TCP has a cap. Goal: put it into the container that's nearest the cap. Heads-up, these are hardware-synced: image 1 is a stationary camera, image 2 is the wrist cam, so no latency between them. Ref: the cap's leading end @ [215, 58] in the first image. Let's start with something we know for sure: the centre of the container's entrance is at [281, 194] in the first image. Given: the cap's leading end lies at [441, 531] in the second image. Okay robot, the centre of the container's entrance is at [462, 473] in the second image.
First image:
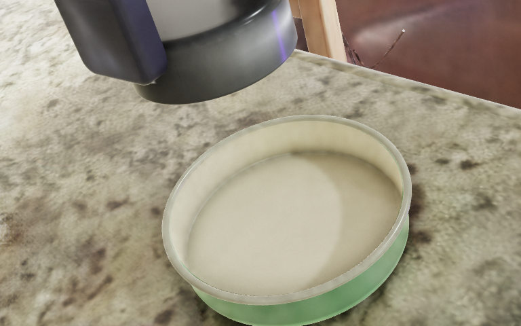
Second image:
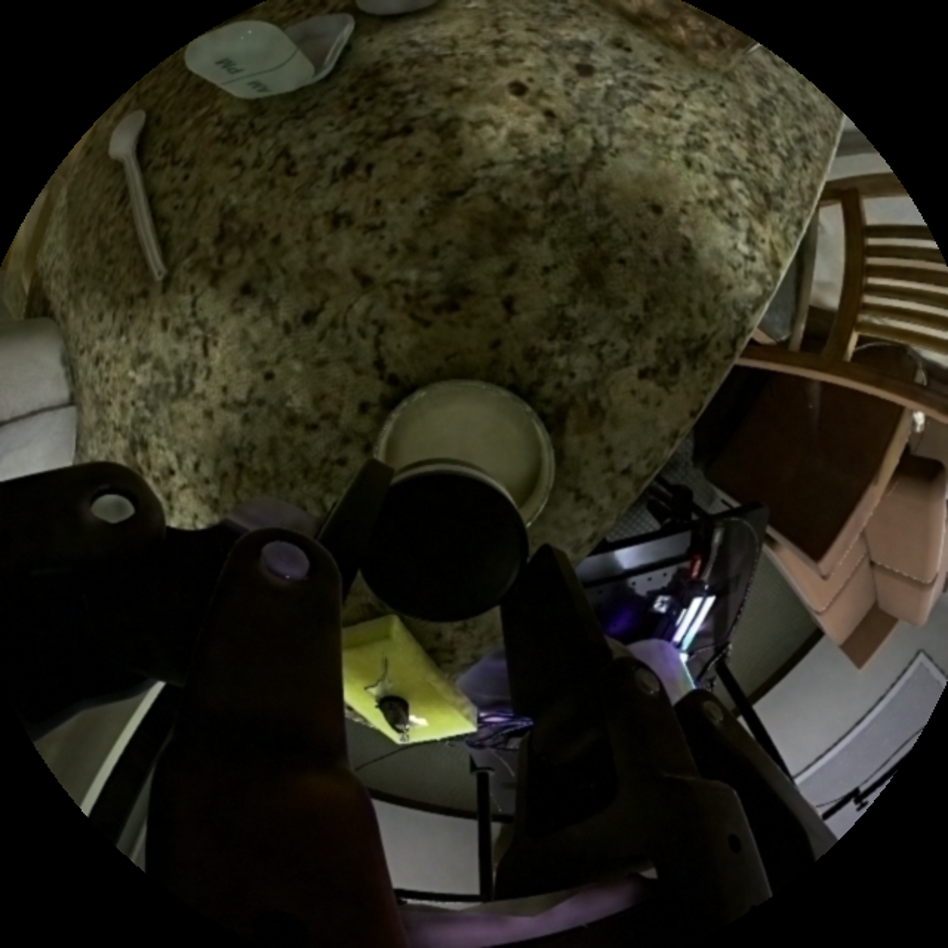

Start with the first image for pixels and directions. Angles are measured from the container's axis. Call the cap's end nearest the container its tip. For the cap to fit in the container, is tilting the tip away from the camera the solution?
Yes

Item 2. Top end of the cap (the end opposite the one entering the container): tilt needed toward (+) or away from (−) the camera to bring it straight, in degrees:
6.0°

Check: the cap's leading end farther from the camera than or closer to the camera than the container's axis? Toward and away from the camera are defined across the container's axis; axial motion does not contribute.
closer
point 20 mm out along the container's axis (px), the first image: [264, 144]
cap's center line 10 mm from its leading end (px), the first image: [201, 20]
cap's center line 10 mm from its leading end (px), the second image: [442, 551]
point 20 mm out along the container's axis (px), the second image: [462, 494]
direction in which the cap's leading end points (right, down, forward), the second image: [-0.12, -0.32, 0.94]
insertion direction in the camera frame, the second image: [-0.02, -0.35, 0.94]
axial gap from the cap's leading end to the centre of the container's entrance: 52.1 mm
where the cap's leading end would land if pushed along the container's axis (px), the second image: [450, 466]
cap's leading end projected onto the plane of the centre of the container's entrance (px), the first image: [268, 208]
